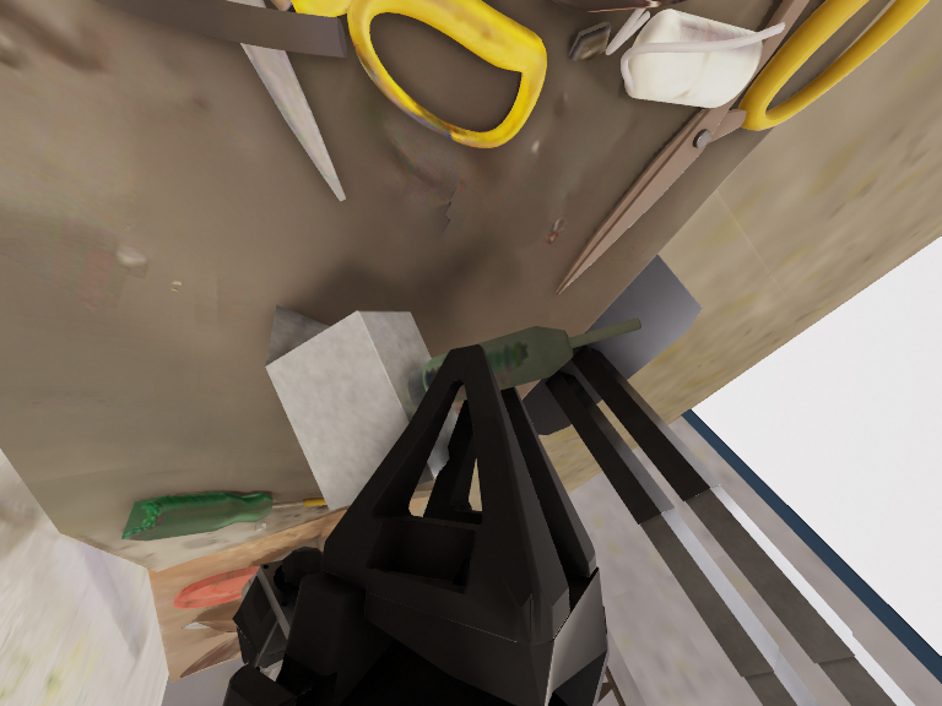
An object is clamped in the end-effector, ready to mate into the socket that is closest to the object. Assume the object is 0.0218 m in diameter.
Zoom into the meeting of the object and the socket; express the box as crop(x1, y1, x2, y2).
crop(380, 240, 660, 520)
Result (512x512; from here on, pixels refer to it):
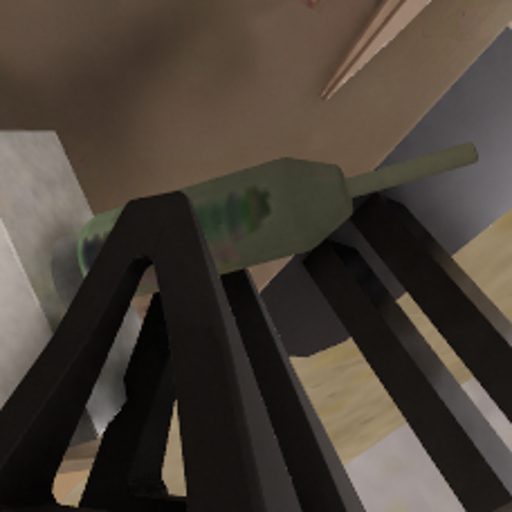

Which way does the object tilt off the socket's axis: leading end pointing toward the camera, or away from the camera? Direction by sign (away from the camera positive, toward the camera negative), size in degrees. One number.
5

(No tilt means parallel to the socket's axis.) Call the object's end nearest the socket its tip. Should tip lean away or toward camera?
toward

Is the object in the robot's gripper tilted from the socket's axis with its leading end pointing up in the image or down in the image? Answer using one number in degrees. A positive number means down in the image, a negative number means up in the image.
-6

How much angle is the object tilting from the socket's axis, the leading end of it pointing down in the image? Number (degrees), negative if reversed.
-6

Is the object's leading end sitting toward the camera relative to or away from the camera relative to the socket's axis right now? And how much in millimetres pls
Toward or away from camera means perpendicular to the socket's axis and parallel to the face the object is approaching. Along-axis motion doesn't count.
3.2 mm away

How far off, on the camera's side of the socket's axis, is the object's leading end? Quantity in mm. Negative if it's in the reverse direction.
-3.2
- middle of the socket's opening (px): x=82, y=281
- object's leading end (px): x=101, y=259
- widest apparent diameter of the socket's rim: 98 px
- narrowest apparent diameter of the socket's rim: 52 px
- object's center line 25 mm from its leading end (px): x=192, y=233
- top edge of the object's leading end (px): x=89, y=219
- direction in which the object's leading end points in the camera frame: [-0.87, 0.28, 0.41]
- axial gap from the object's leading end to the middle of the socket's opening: 5.3 mm
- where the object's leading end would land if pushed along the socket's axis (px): x=84, y=267
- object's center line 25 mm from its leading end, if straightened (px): x=190, y=221
